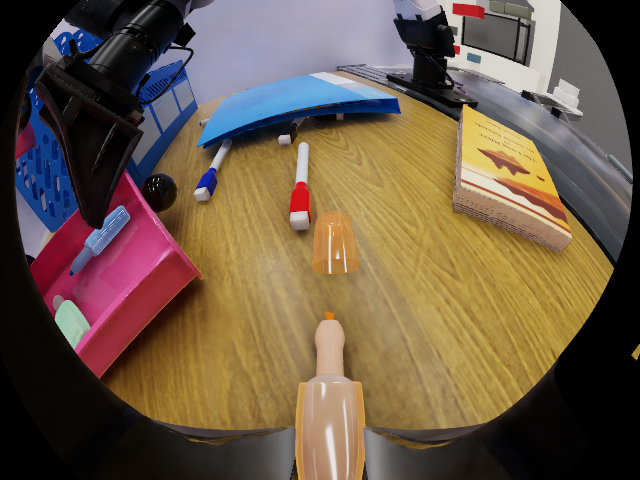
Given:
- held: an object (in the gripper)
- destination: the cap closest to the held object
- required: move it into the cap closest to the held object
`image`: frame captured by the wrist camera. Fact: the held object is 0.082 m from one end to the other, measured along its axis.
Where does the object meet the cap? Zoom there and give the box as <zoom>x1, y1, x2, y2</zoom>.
<zoom>240, 240, 440, 440</zoom>
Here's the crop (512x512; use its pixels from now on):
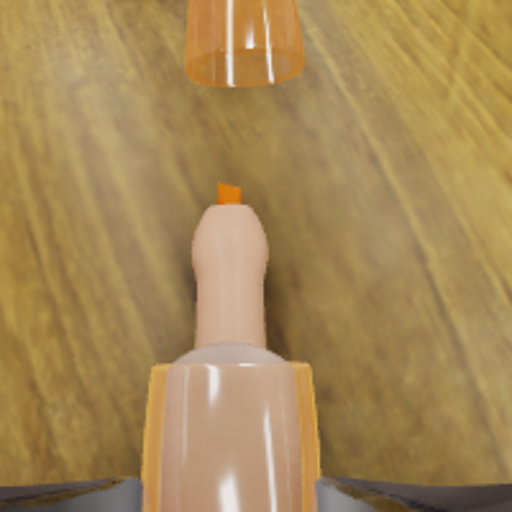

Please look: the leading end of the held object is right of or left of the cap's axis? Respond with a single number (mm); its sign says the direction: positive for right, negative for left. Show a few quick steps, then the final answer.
Leading end at [228, 183], cap at [244, 68]
Gap along the axis ≈ 26.3 mm
Pushed straight in, it lands at [224, 62]
Its miss has a component of 20.2 px left
Scale that way ≈ 4.88 px/mm
Offset = 20.2 / 4.88 = 4.1 mm
So: -4.1

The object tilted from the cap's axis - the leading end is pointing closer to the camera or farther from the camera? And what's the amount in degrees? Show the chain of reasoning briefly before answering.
If it were straight, the object would be seen about 69° from end-on
It's seen about 67° from end-on
Its back end leans 69 - 67 = 2° closer to the camera, so its leading end points farther from the camera
So: farther, 2°
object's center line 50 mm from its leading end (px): [231, 466]
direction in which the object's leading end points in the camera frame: [0.01, -0.76, 0.66]
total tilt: 2°
